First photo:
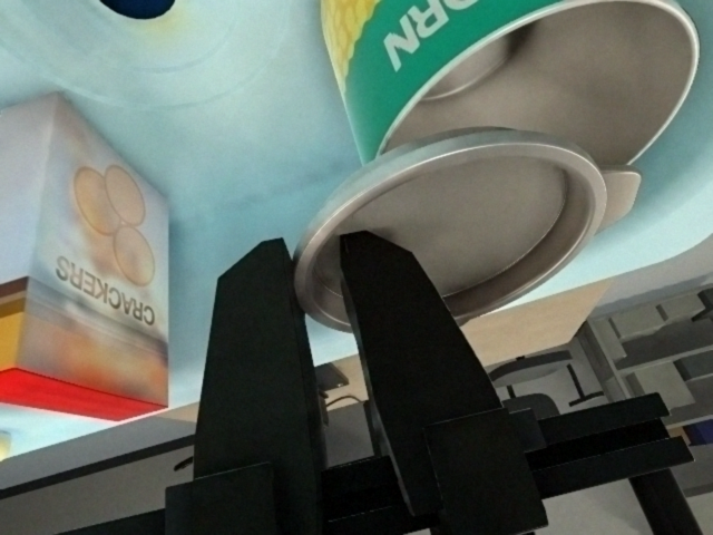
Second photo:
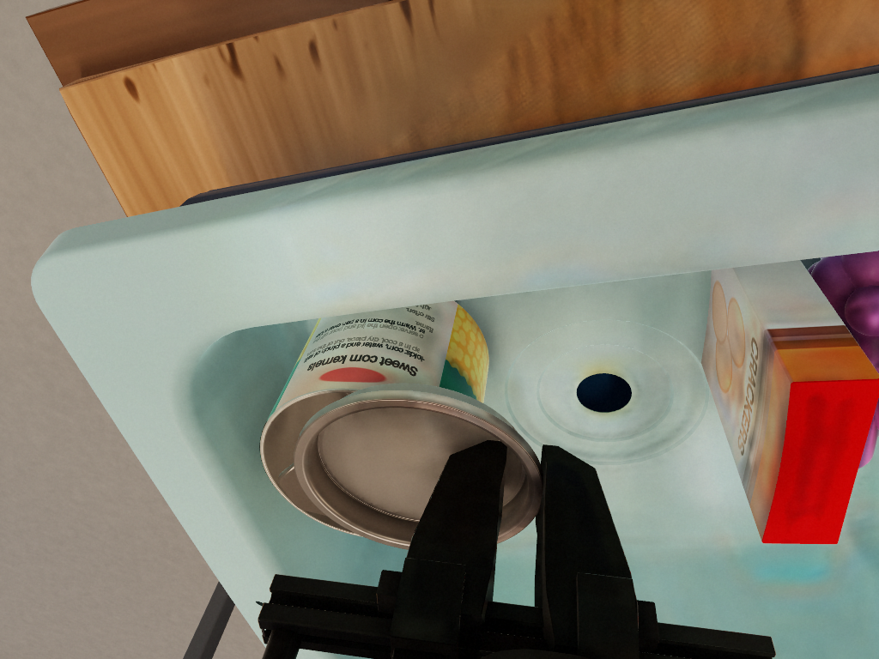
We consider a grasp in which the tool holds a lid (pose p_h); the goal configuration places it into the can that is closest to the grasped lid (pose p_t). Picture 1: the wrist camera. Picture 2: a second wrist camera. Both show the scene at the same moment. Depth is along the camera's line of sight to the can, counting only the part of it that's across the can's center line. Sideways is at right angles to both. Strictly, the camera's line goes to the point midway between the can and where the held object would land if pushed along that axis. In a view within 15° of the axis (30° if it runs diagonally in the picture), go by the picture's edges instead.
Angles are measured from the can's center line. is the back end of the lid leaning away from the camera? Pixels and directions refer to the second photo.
yes
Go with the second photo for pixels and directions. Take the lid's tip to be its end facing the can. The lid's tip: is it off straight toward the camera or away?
Toward, by 5°.
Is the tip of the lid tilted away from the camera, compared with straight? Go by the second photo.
No
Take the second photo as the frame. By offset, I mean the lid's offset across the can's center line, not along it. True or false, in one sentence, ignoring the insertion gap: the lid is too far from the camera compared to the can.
False, it is not too far from the camera.
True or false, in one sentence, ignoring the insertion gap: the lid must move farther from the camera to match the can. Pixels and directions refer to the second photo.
True, it must move farther from the camera.
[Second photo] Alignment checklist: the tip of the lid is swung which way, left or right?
left
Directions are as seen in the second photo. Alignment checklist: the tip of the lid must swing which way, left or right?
right
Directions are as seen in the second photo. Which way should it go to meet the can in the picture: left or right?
Left
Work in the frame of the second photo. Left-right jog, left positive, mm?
13.7 mm
